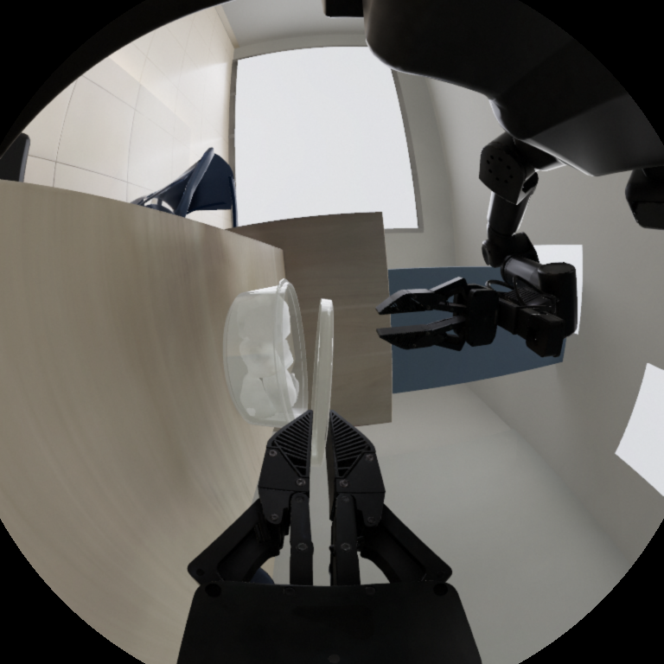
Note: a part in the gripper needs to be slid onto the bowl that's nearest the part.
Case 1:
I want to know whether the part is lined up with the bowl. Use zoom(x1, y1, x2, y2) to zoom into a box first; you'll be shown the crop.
zoom(100, 200, 450, 550)
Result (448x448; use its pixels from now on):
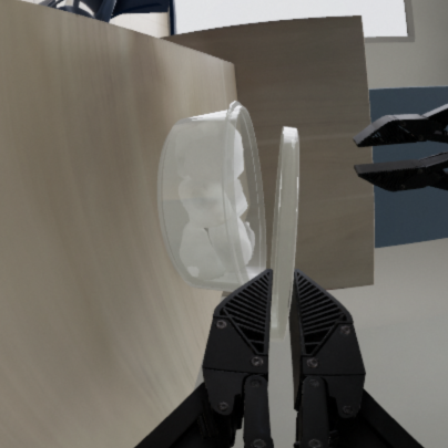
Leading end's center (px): [274, 233]
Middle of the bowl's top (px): [253, 200]
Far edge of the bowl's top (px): [264, 203]
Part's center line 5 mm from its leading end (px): [280, 234]
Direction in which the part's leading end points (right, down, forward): [-0.99, -0.08, -0.07]
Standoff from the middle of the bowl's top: 15.2 mm
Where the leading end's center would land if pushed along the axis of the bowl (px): [253, 235]
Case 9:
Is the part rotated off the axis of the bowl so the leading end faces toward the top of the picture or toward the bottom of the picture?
Up
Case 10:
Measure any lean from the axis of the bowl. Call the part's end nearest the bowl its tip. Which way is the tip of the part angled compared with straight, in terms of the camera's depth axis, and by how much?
Toward the camera, 6°
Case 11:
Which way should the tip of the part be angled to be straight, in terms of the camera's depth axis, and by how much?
Away from the camera, 6°
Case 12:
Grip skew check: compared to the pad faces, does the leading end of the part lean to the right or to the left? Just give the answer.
Left
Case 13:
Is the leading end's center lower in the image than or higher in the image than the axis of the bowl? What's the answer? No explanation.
Lower
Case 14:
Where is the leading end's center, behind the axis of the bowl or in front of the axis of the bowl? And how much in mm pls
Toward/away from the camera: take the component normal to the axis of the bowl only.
Can't tell exactly from this view: somewhere between 18.0 mm in front and 6.0 mm behind. A closer look or another angle would help.
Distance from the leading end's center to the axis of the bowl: 30.4 mm
